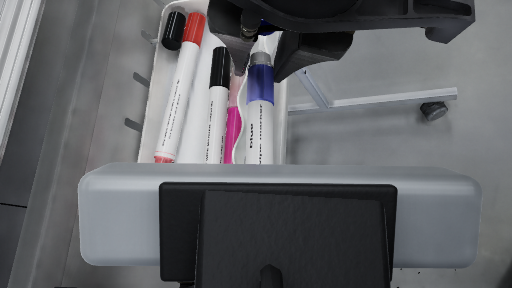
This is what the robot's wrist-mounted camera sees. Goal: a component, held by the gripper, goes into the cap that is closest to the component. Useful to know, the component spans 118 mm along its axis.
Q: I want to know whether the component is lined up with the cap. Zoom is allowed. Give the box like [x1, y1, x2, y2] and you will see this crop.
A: [180, 10, 320, 150]
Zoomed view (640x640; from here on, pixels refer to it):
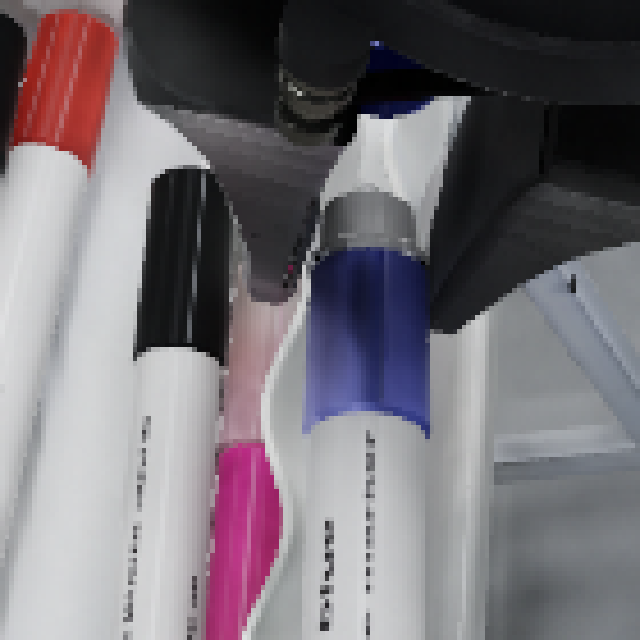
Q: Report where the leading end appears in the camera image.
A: (368, 185)
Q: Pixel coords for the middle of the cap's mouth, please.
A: (382, 82)
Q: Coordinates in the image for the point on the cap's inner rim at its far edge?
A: (378, 116)
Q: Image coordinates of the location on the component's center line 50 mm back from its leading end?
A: (363, 513)
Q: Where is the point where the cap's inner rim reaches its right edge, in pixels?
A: (431, 88)
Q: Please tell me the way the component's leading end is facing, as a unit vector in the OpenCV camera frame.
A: [0.02, -0.95, 0.30]
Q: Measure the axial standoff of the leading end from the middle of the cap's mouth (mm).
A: 22 mm
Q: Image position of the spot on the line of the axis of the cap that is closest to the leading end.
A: (369, 200)
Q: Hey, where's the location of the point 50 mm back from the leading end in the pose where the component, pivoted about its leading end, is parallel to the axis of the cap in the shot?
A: (332, 492)
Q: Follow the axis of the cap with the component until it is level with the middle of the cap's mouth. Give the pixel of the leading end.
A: (382, 67)
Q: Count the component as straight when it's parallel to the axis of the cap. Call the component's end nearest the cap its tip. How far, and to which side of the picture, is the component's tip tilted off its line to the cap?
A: 5.1° to the left
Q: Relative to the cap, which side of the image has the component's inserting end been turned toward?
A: Left
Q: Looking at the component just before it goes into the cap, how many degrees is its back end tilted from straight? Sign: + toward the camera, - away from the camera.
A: -6.9°
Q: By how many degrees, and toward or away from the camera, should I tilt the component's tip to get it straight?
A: 6.9 degrees, away from the camera.
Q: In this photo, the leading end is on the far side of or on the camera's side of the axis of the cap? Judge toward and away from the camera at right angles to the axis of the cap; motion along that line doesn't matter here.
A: Camera's side
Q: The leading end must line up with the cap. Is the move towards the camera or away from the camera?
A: Away
